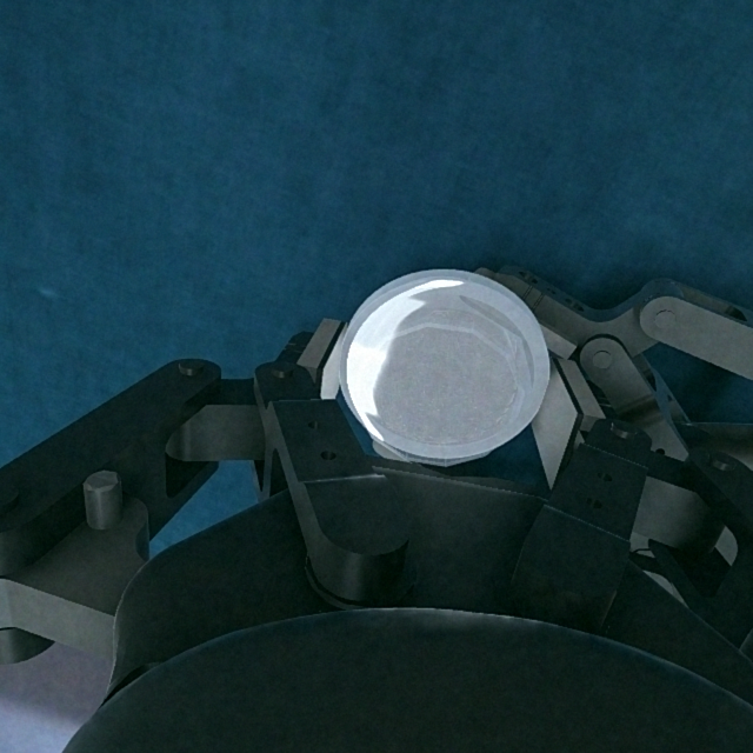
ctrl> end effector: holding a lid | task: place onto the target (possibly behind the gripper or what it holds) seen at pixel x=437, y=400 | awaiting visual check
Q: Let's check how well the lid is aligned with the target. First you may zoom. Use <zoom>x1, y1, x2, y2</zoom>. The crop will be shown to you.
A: <zoom>210, 130, 680, 600</zoom>
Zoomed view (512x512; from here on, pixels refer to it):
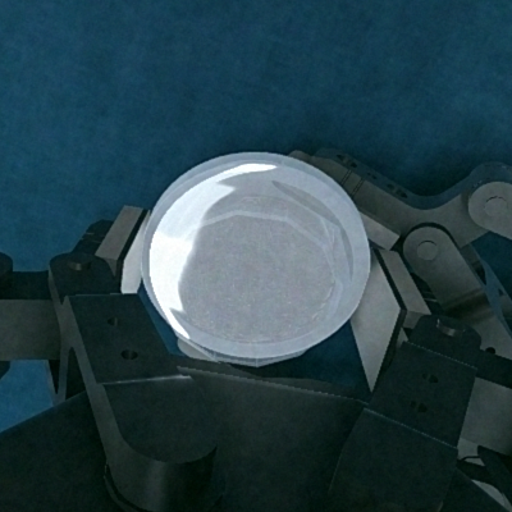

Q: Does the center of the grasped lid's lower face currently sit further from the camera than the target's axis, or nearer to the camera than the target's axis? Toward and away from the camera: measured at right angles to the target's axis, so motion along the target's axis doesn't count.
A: Nearer

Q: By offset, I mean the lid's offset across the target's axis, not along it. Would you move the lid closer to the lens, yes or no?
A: No

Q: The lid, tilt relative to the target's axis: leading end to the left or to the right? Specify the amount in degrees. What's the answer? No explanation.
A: 0°
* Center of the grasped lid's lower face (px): [252, 257]
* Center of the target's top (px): [247, 294]
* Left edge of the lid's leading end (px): [144, 250]
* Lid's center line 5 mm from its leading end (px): [252, 266]
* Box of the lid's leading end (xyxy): [145, 152, 366, 343]
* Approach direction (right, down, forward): [0.13, -0.50, 0.86]
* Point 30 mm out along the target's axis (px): [243, 359]
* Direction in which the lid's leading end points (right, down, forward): [0.13, -0.52, 0.84]

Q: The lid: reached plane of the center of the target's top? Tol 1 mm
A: No
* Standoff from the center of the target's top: 3.8 mm
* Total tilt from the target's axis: 1°
